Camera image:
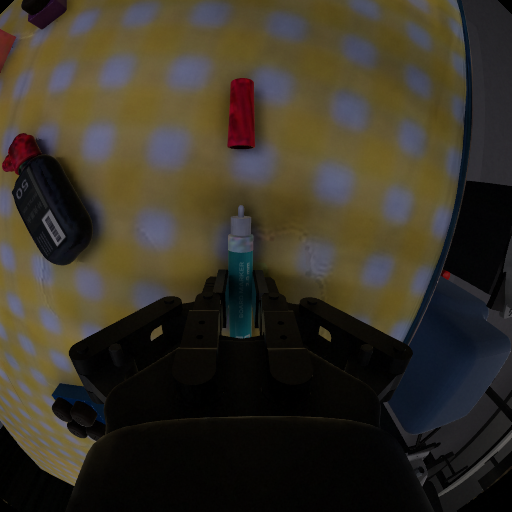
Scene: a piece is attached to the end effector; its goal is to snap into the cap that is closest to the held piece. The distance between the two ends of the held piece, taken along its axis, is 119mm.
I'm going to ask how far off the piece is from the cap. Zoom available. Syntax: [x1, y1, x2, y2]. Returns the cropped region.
[150, 130, 330, 310]
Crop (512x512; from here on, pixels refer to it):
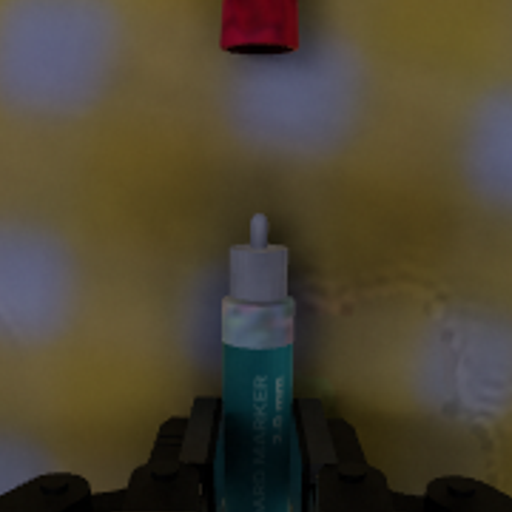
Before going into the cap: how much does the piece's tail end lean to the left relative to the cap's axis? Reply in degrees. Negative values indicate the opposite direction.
1.1
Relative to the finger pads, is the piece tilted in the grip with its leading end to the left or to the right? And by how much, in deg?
0.5° left
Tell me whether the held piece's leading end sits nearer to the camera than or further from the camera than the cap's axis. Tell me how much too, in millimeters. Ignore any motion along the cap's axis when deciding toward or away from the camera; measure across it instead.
Hard to tell from this view: probably between 12.0 mm nearer and 5.0 mm further. A closer look or another angle would help.
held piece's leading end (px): (259, 213)
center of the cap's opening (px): (259, 49)
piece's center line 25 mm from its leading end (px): (258, 329)
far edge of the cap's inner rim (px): (259, 53)
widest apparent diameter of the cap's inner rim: 66 px
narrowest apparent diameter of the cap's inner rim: 10 px
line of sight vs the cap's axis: 81.5°
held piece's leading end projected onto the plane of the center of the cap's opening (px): (259, 48)
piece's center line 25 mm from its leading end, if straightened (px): (260, 329)
